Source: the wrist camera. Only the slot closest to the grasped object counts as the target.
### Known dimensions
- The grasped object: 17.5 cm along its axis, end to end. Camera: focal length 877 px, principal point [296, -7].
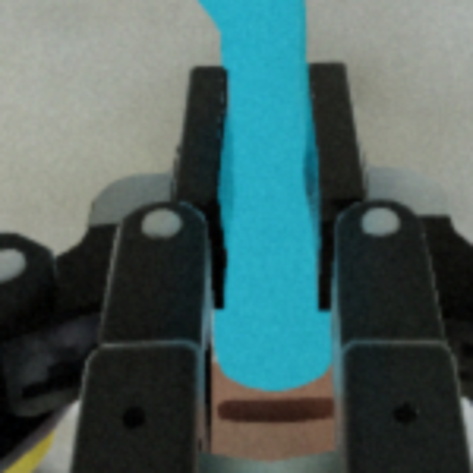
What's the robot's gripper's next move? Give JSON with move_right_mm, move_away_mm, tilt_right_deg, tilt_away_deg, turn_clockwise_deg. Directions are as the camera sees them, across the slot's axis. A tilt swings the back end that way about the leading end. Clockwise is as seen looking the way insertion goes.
{"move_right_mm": 0.6, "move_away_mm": -3.1, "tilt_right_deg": 0, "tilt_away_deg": 14, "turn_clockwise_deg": 0}
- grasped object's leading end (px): [275, 382]
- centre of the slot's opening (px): [279, 410]
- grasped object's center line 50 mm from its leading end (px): [269, 214]
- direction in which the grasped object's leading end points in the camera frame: [0.01, 0.87, 0.50]
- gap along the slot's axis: 5 mm
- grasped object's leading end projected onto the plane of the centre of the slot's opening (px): [276, 400]
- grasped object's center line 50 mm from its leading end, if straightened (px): [270, 178]
